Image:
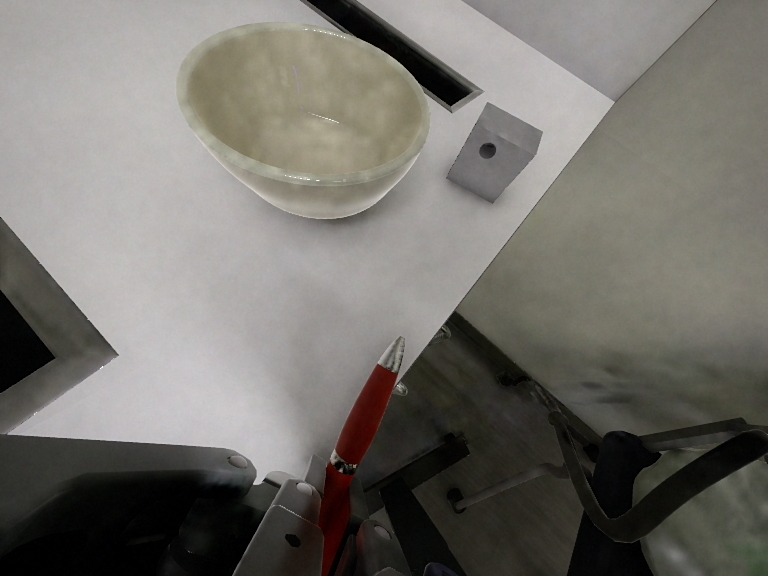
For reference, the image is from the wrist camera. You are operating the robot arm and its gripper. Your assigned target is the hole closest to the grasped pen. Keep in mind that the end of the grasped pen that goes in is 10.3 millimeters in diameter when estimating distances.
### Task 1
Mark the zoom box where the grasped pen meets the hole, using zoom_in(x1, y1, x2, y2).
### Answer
zoom_in(120, 30, 560, 470)
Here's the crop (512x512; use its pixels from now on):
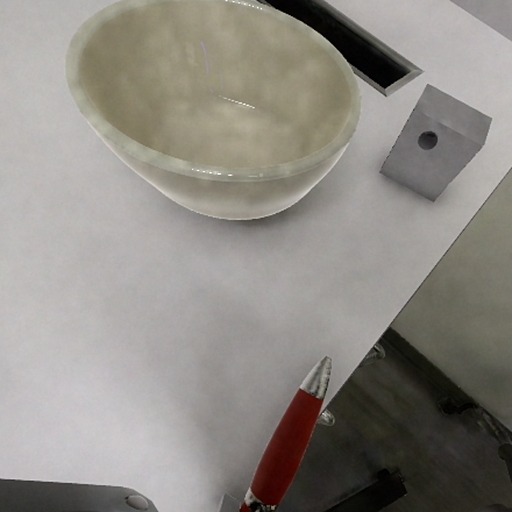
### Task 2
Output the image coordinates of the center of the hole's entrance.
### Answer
(427, 140)
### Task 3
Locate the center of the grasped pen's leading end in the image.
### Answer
(328, 357)
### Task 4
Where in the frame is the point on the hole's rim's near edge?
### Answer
(431, 131)
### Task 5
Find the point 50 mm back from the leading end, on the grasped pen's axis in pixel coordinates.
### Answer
(266, 489)
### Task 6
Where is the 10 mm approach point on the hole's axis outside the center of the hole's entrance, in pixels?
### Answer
(423, 149)
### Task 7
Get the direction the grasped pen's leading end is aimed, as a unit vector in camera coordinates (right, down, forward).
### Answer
[0.44, -0.87, 0.20]
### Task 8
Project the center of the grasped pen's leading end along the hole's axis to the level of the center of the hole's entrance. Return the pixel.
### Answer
(432, 131)
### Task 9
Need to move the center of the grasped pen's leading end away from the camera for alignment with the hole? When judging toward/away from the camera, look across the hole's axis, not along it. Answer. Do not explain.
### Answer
yes
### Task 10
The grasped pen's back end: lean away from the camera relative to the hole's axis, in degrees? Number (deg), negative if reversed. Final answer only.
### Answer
12
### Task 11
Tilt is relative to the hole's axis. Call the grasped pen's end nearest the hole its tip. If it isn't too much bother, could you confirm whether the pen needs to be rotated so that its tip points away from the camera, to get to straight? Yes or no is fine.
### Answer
Yes
